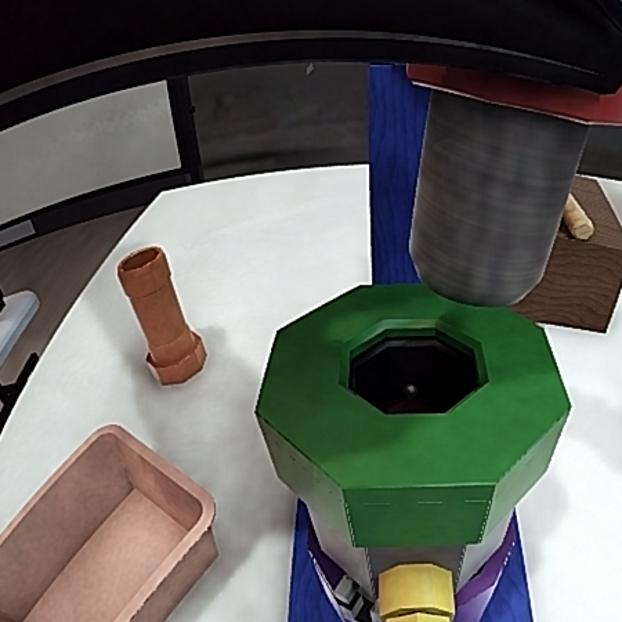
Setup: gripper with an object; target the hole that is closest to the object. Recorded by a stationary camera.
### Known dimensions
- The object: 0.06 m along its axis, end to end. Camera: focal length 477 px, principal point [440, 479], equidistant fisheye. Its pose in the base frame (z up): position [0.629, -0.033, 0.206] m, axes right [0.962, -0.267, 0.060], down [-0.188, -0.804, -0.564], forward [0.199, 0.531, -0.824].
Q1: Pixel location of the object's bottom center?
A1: [472, 277]
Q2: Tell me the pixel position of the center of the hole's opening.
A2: [413, 361]
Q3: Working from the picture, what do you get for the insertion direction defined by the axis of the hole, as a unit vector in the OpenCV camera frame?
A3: [-0.06, 0.56, 0.82]
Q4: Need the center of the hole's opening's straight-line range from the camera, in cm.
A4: 10.0 cm
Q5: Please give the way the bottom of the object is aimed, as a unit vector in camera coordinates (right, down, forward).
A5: [-0.15, 0.57, 0.81]
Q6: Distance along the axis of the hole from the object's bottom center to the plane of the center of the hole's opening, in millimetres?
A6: 18.3 mm
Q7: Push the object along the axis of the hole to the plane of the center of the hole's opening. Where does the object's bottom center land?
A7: [463, 349]
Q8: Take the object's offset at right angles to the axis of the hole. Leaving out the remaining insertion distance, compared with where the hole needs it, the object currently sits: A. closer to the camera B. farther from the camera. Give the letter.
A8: B
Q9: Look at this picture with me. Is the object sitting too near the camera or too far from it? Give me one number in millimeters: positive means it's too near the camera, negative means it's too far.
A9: -4.9 mm
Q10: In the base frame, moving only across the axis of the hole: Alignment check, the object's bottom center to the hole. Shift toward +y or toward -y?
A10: -y
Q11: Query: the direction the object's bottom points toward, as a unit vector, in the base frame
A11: [-0.09, 0.01, -1.00]
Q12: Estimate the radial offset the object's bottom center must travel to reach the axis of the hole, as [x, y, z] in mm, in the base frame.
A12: [-11.3, -1.4, 0.0]
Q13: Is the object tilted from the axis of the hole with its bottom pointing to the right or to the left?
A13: Left
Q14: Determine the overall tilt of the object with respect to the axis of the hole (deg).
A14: 5.0°
